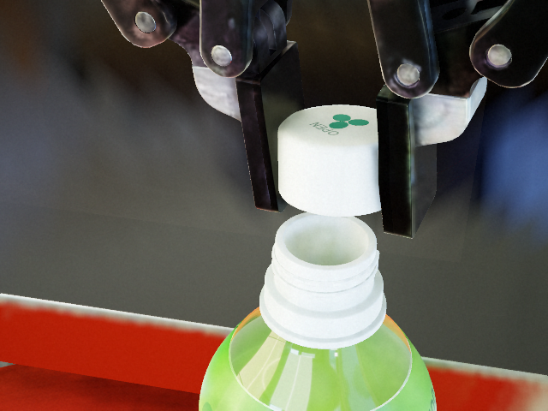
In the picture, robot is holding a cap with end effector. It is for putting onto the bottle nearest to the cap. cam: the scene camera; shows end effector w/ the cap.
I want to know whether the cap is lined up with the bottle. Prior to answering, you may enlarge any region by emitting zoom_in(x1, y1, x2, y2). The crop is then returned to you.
zoom_in(180, 130, 440, 390)
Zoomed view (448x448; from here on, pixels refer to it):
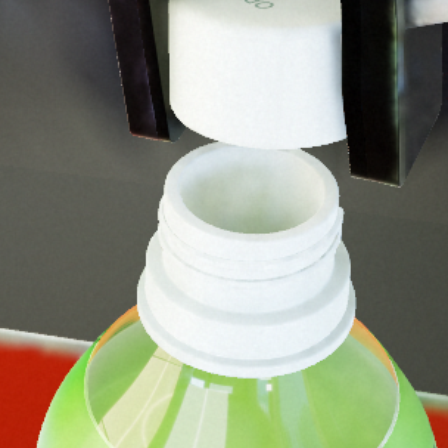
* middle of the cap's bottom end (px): [276, 105]
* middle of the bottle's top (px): [251, 187]
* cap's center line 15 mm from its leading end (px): [277, 6]
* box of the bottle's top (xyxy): [164, 137, 339, 243]
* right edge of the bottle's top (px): [340, 193]
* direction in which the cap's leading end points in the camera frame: [0.02, 0.90, 0.43]
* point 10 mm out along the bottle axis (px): [254, 129]
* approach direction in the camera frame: [-0.01, 0.82, 0.57]
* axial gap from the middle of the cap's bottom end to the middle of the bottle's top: 11 mm
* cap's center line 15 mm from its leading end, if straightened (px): [281, 13]
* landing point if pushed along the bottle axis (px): [272, 168]
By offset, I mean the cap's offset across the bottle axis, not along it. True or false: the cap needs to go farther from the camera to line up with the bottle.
False
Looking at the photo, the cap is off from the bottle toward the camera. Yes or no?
No
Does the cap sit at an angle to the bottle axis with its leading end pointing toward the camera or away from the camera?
toward
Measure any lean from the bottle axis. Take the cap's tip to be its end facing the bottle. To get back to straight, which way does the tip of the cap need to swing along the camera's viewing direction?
Away from the camera
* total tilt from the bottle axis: 9°
